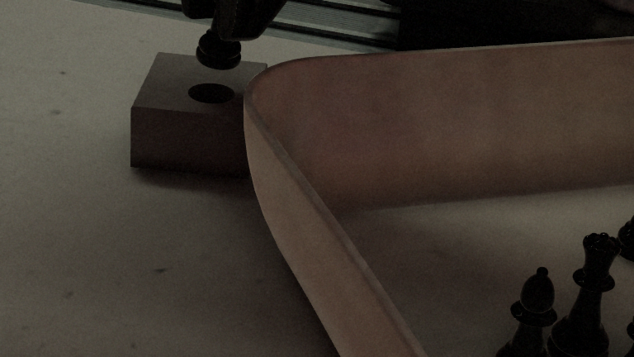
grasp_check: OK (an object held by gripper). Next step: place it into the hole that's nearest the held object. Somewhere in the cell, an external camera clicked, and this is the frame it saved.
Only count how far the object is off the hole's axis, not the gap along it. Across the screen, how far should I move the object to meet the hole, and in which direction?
1 mm to the left
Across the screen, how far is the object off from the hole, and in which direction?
1 mm to the right
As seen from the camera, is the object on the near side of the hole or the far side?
far
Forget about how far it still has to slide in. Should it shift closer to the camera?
Yes
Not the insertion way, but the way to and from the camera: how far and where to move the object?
2 mm closer to the camera
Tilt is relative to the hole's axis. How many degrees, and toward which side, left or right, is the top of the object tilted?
6 degrees, right
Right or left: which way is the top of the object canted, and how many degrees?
Right, 6 degrees
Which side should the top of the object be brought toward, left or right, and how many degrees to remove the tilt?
Left, 6°
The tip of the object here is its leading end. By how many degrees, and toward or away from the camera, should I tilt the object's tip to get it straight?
5 degrees, toward the camera.
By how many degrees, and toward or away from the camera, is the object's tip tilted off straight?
5 degrees, away from the camera.
